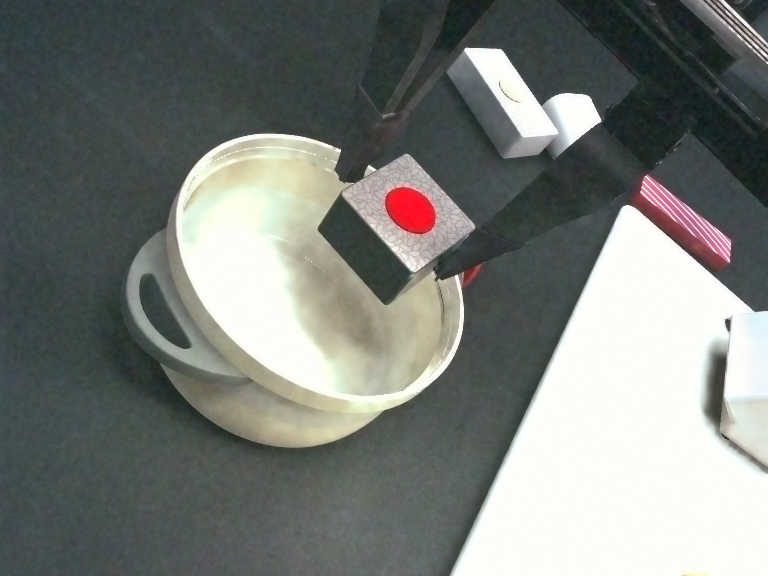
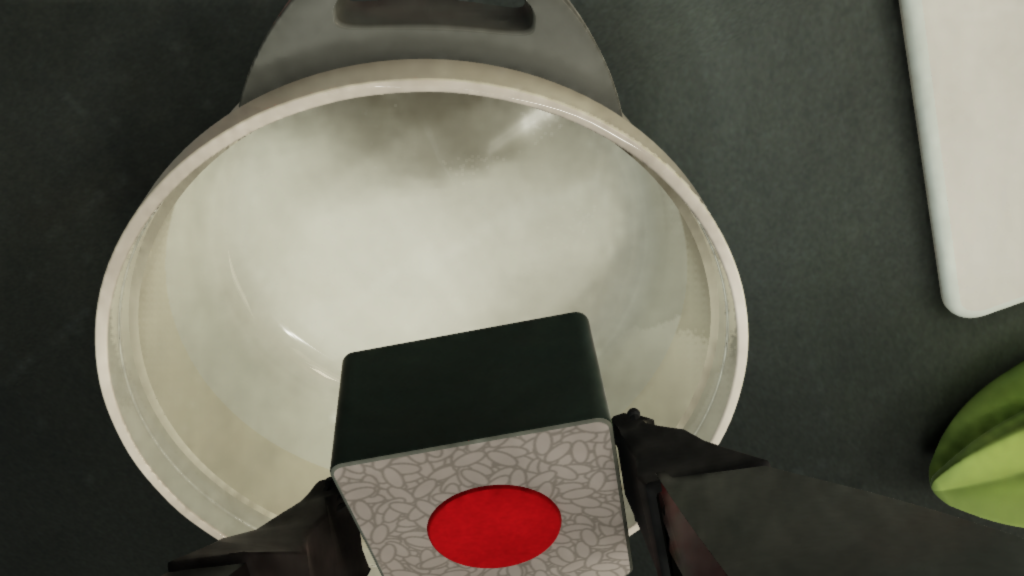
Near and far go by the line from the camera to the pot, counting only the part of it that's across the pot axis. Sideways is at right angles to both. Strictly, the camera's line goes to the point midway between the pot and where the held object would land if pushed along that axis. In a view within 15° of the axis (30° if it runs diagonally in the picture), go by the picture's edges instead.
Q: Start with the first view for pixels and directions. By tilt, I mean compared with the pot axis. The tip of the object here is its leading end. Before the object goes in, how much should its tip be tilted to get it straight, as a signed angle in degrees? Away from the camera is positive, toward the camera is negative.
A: -6°
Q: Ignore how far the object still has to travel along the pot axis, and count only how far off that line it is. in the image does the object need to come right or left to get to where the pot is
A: left
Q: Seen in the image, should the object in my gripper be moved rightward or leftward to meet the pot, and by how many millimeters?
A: Leftward, 11.6 mm
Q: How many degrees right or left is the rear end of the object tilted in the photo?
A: 2° left.
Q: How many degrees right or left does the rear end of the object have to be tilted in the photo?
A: 2° right.
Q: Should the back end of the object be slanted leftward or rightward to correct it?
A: It should be slanted rightward.
